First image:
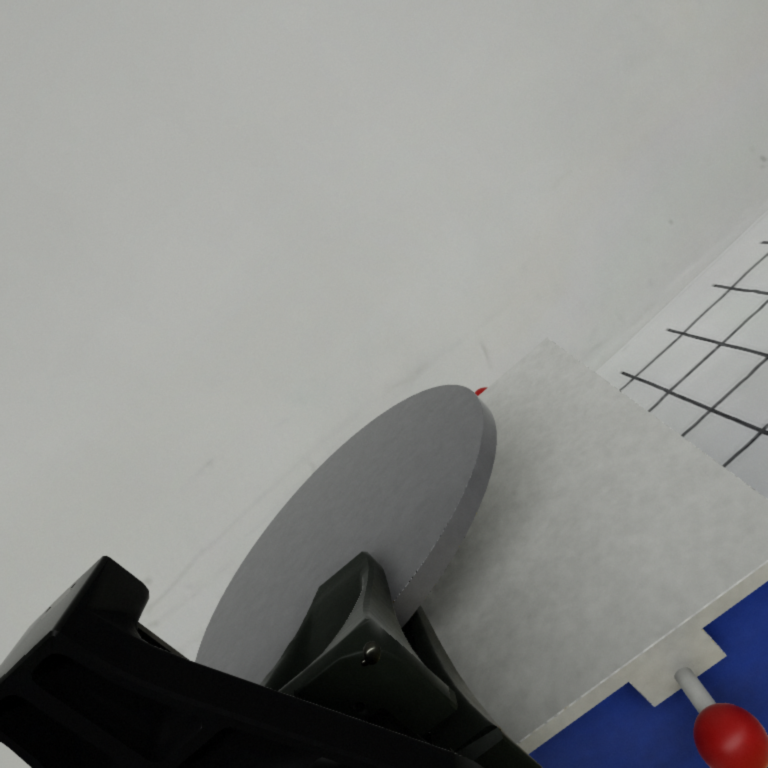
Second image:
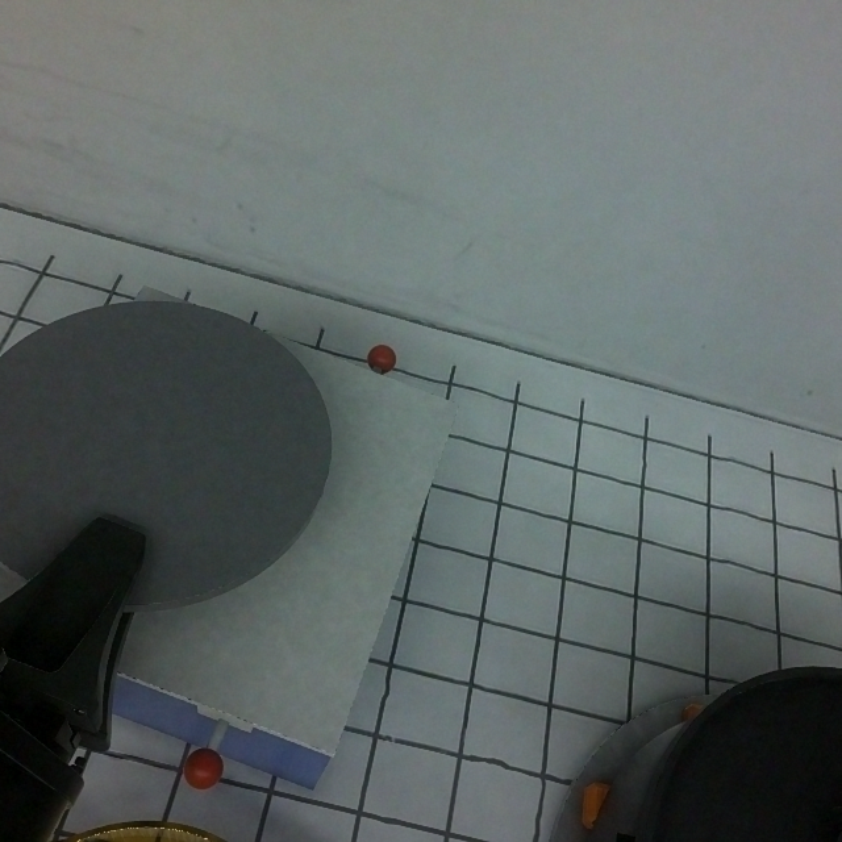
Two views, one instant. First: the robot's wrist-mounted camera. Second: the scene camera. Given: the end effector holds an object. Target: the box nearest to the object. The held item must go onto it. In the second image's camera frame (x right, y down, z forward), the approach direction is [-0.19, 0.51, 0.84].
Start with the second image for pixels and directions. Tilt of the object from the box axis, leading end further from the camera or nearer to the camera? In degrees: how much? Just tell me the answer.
Nearer, 4°

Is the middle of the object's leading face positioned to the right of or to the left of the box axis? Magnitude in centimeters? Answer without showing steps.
Left, 3.08 cm

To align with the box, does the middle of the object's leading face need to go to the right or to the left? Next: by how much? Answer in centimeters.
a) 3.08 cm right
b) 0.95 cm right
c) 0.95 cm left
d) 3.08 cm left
a
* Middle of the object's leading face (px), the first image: [344, 539]
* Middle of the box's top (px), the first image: [459, 537]
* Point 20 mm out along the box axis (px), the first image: [428, 507]
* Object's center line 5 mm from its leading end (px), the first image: [335, 531]
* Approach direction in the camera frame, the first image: [0.66, 0.68, 0.31]
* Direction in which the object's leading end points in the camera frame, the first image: [0.69, 0.68, 0.24]
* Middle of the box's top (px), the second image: [227, 490]
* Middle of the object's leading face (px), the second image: [151, 444]
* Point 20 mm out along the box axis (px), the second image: [227, 470]
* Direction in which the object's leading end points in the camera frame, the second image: [-0.18, 0.57, 0.80]
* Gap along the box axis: 3.83 cm
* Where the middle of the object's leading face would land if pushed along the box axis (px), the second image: [157, 485]
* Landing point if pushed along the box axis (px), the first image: [409, 596]

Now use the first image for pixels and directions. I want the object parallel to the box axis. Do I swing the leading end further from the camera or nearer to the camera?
Further

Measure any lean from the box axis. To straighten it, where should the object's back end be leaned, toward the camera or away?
It should be leaned toward the camera.
